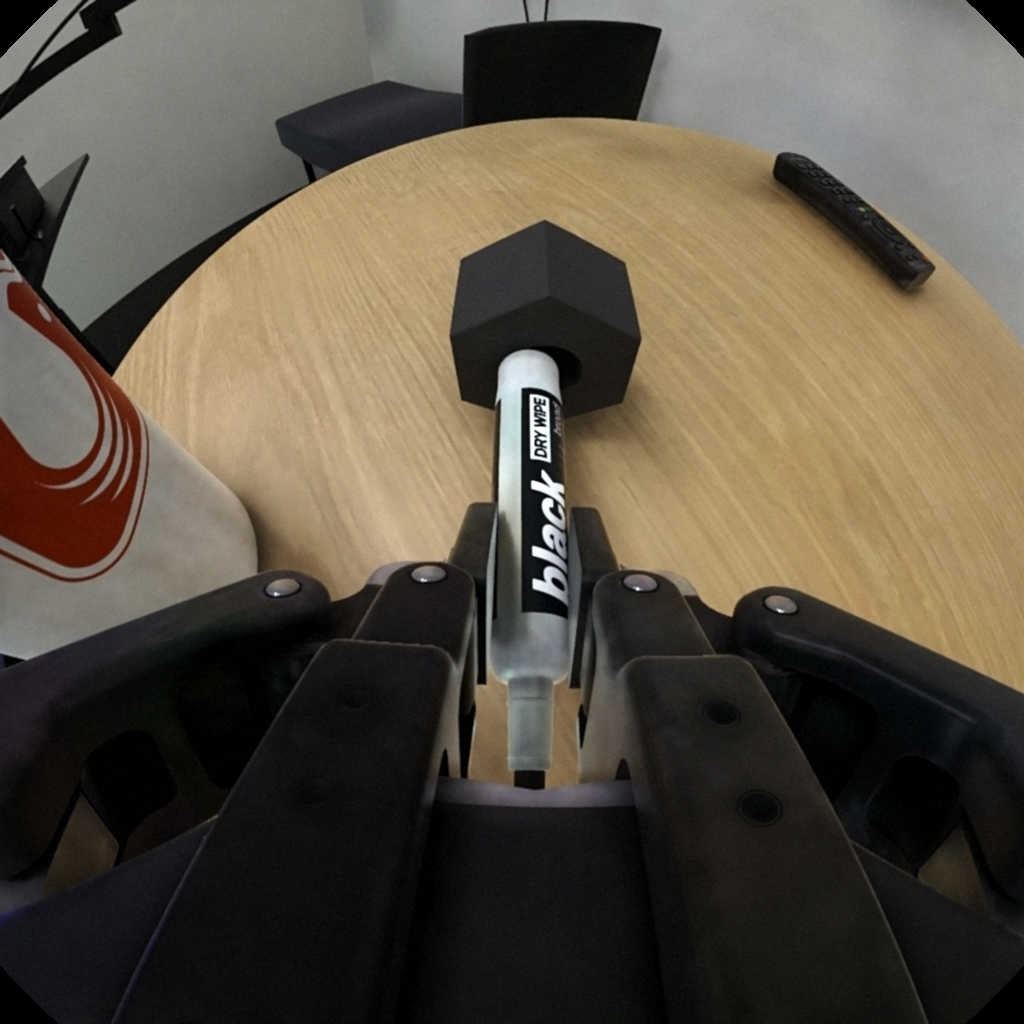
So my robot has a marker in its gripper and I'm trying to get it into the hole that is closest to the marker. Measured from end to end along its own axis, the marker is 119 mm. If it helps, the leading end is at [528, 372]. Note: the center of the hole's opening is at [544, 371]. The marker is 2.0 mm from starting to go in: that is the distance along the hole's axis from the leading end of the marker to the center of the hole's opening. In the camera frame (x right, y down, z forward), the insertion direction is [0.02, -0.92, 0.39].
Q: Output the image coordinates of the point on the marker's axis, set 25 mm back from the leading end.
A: [528, 429]
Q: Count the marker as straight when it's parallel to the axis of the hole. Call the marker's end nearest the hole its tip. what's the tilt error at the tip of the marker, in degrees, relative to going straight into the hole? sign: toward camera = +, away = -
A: -11.7°
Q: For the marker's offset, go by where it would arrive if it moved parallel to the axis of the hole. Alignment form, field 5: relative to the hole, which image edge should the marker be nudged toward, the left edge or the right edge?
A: Right edge
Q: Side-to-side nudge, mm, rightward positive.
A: 5.0 mm
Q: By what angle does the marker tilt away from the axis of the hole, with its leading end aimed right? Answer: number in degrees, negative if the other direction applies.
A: -0.6
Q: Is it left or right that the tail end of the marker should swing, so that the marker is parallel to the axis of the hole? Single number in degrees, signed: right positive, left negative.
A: -0.6
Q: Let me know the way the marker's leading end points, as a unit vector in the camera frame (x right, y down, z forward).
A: [0.02, -0.82, 0.57]
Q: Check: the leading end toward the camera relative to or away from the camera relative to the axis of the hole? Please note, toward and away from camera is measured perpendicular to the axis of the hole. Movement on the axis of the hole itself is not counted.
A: toward
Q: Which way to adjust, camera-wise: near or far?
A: Far.
